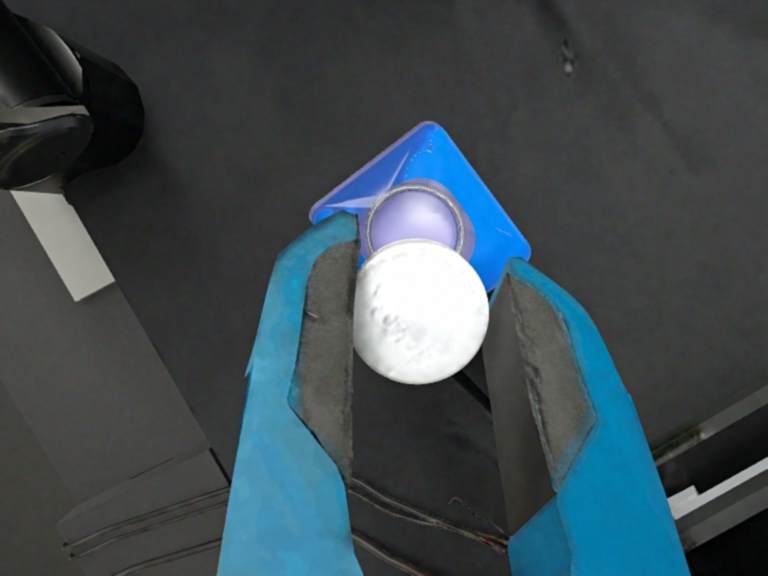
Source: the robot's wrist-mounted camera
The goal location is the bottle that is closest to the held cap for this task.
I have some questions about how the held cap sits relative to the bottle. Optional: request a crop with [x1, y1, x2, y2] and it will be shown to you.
[180, 80, 570, 470]
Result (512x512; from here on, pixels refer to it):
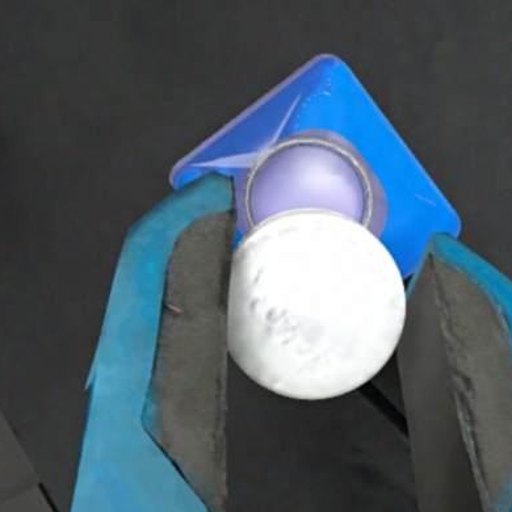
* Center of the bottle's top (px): [308, 202]
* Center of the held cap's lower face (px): [308, 294]
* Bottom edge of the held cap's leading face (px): [307, 379]
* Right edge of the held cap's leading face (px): [394, 294]

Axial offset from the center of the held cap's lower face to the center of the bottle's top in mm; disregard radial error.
Hard to tell from nearly end-on: roughly 6 to 26 mm. A side view would settle it.
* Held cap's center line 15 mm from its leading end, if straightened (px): [309, 305]
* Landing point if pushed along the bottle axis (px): [306, 281]

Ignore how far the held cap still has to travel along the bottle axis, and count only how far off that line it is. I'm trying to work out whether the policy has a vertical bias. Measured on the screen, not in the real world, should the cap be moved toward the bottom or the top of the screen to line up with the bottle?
Top

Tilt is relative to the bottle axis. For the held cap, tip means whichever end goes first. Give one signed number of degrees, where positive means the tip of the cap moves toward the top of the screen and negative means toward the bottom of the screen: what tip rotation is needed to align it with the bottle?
2

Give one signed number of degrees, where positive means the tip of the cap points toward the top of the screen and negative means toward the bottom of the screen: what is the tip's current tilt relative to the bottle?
-2
